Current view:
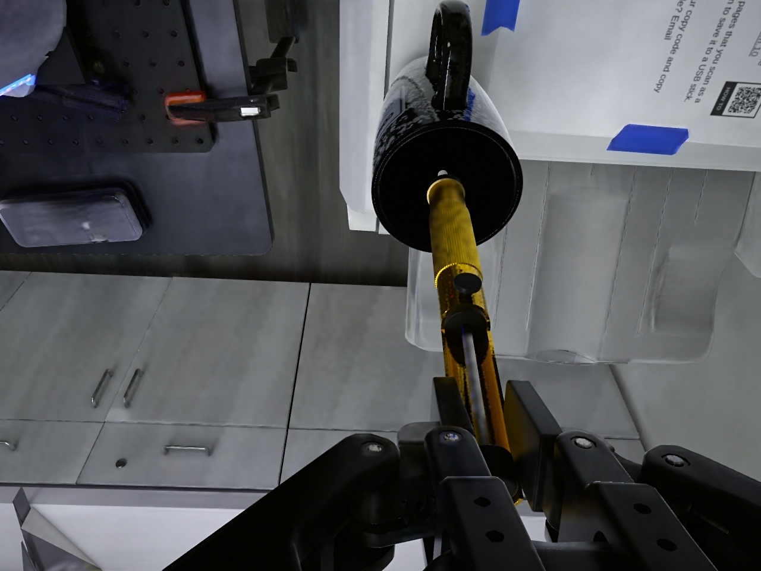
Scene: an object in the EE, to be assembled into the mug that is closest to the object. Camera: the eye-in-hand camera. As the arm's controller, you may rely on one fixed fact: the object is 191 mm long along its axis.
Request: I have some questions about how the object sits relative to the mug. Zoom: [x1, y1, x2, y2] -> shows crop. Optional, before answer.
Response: [260, 90, 540, 370]
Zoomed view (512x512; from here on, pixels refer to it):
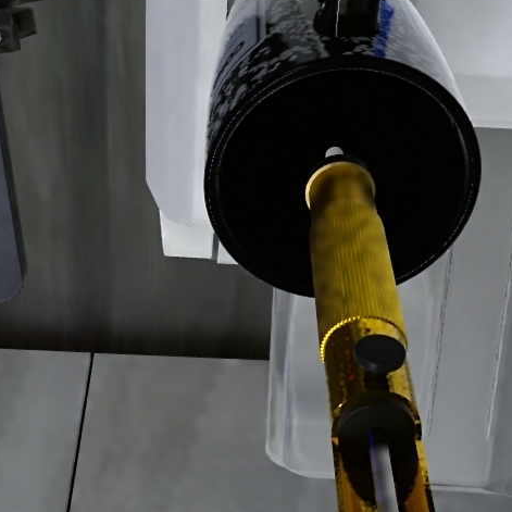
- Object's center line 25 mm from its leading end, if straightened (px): [341, 196]
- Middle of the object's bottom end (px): [334, 154]
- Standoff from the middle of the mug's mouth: 2.0 mm
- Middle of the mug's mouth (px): [341, 190]
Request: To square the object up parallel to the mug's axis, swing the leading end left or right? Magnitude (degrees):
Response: 0.3° left
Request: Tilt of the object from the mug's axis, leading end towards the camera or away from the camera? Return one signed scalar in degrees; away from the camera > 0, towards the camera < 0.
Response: 1.1
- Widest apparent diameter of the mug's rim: 258 px
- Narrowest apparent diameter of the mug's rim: 219 px
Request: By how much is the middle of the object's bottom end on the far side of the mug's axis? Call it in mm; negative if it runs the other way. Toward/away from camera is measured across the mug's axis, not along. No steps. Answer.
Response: -14.3
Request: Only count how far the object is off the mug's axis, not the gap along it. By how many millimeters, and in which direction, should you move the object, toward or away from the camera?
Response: 14.3 mm away from the camera
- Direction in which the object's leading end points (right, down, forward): [0.02, -0.63, 0.78]
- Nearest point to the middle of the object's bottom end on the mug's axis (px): [342, 194]
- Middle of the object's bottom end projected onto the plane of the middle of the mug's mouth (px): [333, 151]
